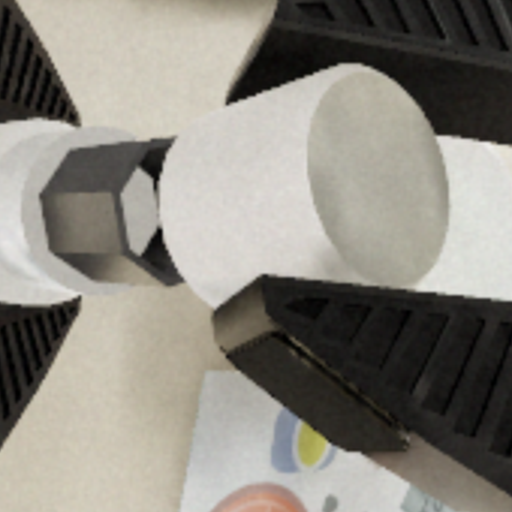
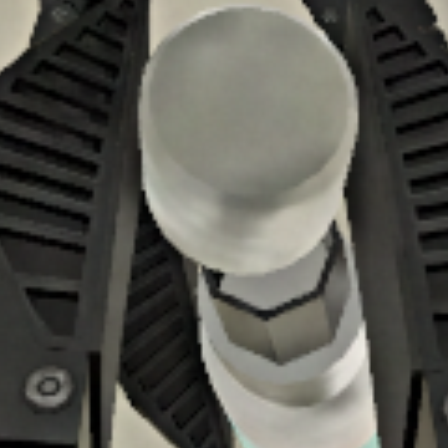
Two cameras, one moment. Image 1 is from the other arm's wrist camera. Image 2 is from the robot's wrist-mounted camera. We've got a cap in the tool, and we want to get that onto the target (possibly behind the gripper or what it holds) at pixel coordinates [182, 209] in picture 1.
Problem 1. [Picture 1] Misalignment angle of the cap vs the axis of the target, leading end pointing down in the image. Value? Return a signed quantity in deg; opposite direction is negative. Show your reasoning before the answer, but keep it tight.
Leading end at (248, 212)
20 mm back along its center line: (351, 187)
If it were straight, that would be at (347, 211)
The difference has a component of 24.4 px up in the image
At about 7.8 px/mm, that's 24.4 / 7.8 = 3.1 mm
Its back end leans asin(3.1 / 20) = 9° that way, so its leading end points down in the image
=> 9
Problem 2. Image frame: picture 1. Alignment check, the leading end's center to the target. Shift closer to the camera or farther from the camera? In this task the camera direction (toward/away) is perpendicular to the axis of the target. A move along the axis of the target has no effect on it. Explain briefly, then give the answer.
Picture 1: leading end at (248, 212), target at (182, 209)
Picture 2: leading end at (241, 171), target at (265, 239)
Let g be the gap along the axis, d the offset away from picture 1's camera, and s the offset downward in picture 1
s ≈ 0.7 mm
In picture 1 it looks 9.1 mm out along the axis: 0.57 g + 0.82 d = 9.1
In picture 2 it looks 10.1 mm out along the axis: 0.37 g - 0.93 d + 0.06 s = 10.1
Solving: g = 20.0 mm, d = -2.8 mm
=> farther
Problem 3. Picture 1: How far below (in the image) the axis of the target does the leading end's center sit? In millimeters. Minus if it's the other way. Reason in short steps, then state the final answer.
Leading end at (248, 212), target at (182, 209)
Gap along the axis ≈ 20.2 mm
Pushed straight on, it lands at (167, 214)
Its miss has a component of 4.5 px down in the image
Scale that way ≈ 6.3 px/mm
Offset = 4.5 / 6.3 = 0.7 mm
=> 0.7
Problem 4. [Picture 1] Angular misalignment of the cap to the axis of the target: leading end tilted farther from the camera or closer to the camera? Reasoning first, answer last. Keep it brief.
Leading end at (248, 212)
20 mm back along its center line: (351, 187)
If it were straight, that would be at (347, 211)
The difference has a component of 6.2 px farther from the camera
At about 5.54 px/mm, that's 6.2 / 5.54 = 1.1 mm
Its back end leans asin(1.1 / 20) = 3° that way, so its leading end points closer to the camera
=> closer
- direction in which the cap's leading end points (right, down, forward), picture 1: [-0.77, 0.17, 0.61]
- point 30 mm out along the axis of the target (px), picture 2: (242, 160)
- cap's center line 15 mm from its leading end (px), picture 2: (245, 129)
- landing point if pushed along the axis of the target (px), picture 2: (257, 223)
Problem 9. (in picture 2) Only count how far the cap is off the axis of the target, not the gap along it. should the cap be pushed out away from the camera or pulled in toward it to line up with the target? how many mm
pulled in toward the camera, 2.9 mm
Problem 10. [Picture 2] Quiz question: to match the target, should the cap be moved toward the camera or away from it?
Toward it
